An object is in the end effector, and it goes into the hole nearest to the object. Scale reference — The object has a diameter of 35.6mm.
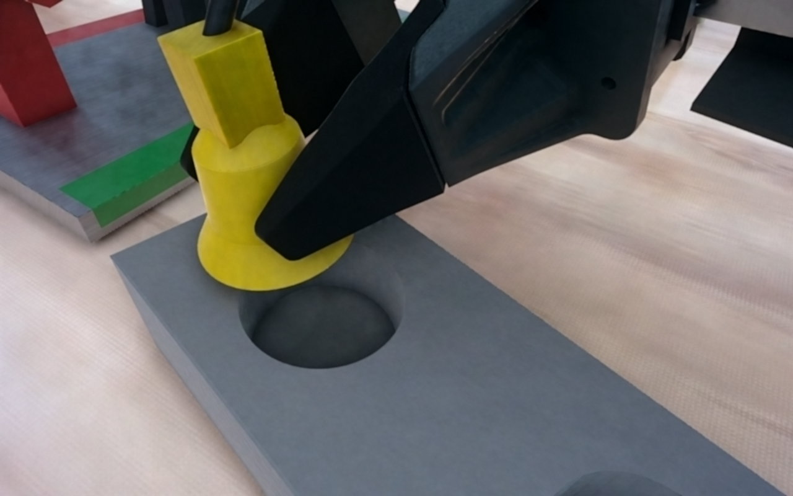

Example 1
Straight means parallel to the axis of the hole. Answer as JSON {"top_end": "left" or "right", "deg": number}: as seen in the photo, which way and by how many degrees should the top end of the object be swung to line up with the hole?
{"top_end": "right", "deg": 9}
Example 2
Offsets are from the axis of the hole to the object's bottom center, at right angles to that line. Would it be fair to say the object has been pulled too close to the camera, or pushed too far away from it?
pushed
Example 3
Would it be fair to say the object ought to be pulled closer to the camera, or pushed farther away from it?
pulled
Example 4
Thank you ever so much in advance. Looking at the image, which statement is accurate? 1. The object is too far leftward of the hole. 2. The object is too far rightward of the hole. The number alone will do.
1
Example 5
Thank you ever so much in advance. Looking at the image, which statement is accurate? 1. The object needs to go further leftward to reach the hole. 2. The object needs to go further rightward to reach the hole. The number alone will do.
2
